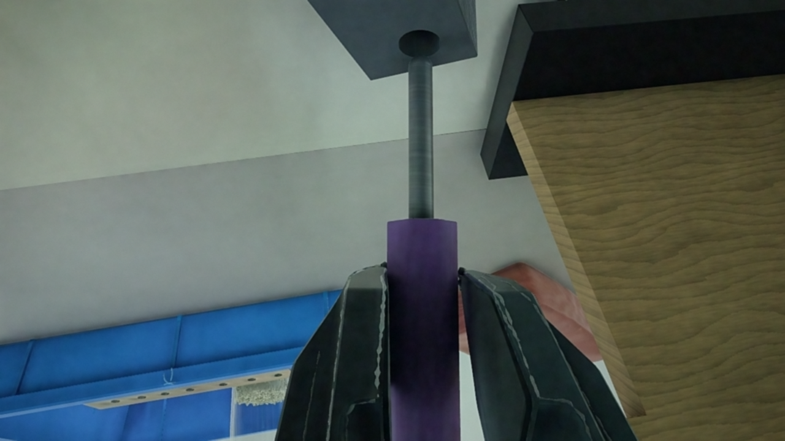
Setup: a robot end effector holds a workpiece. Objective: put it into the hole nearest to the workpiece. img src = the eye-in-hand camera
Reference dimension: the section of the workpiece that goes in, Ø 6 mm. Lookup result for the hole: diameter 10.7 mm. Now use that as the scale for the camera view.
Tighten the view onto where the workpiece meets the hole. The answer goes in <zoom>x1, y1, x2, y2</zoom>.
<zoom>280, 0, 490, 210</zoom>
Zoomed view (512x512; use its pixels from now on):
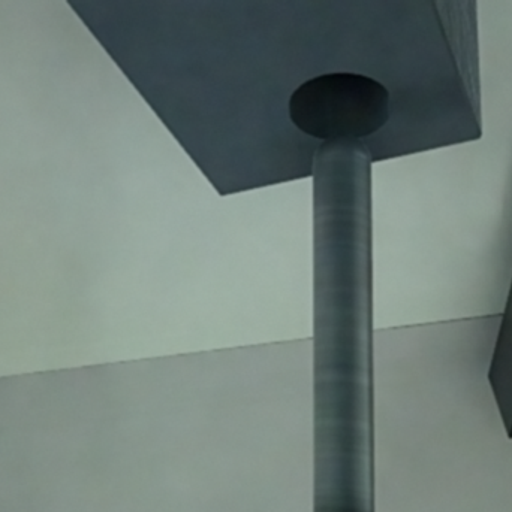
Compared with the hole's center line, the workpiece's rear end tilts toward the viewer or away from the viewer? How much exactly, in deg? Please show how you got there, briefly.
Leading end at (341, 137)
30 mm back along its center line: (343, 423)
If it were straight, that would be at (342, 410)
The difference has a component of 15.3 px away from the viewer
At about 3.86 px/mm, that's 15.3 / 3.86 = 4.0 mm
Its rear end leans asin(4.0 / 30) = 8° that way, so its leading end points toward the viewer
Final answer: Away, 8°
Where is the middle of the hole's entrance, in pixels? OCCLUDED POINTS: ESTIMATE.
(340, 108)
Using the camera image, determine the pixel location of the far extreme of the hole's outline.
(340, 140)
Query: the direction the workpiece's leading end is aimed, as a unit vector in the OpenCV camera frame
[0.00, -0.99, 0.14]
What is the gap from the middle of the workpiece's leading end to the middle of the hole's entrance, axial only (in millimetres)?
3.2 mm
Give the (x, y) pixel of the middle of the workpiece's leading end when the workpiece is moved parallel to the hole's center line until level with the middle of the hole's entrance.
(341, 110)
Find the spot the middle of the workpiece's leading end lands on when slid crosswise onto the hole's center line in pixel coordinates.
(340, 135)
